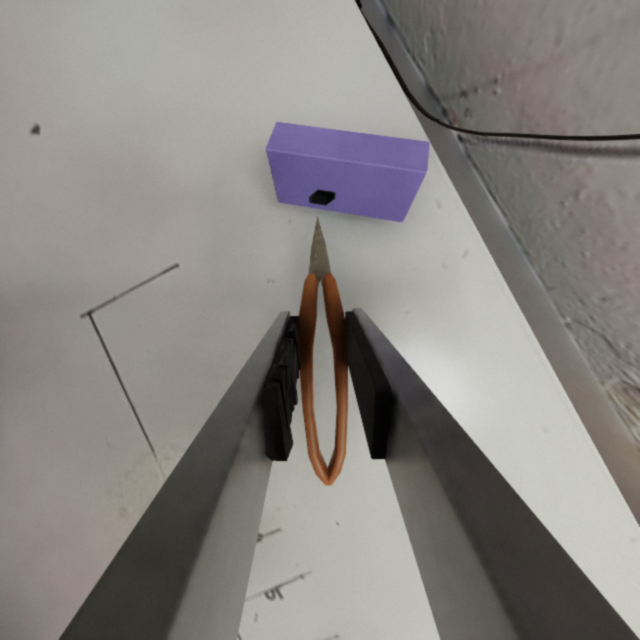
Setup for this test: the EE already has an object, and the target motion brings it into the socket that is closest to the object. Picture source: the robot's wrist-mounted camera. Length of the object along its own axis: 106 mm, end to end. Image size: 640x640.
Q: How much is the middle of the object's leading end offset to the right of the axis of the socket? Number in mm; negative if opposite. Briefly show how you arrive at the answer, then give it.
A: Leading end at (317, 216), socket at (321, 197)
Gap along the axis ≈ 12.5 mm
Pushed straight in, it lands at (323, 195)
Its miss has a component of 0.5 px to the right
Scale that way ≈ 2.22 px/mm
Offset = 0.5 / 2.22 = 0.2 mm
=> 0.2

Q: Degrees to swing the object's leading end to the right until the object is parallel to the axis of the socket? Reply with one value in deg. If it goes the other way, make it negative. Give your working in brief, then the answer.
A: Leading end at (317, 216)
50 mm back along its center line: (322, 331)
If it were straight, that would be at (288, 324)
The difference has a component of 36.4 px to the right
At about 2.58 px/mm, that's 36.4 / 2.58 = 14.1 mm
Its rear end leans asin(14.1 / 50) = 16° that way, so its leading end points to the left
=> 16

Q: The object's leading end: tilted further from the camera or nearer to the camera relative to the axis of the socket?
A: Nearer

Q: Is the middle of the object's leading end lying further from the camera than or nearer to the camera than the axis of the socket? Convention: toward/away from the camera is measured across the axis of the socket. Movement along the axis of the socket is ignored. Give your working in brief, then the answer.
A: Leading end at (317, 216), socket at (321, 197)
Gap along the axis ≈ 12.5 mm
Pushed straight in, it lands at (323, 195)
Its miss has a component of 2.9 px nearer to the camera
Scale that way ≈ 1.81 px/mm
Offset = 2.9 / 1.81 = 1.6 mm
=> Nearer

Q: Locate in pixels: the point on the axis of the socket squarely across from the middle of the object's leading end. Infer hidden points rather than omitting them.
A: (316, 219)
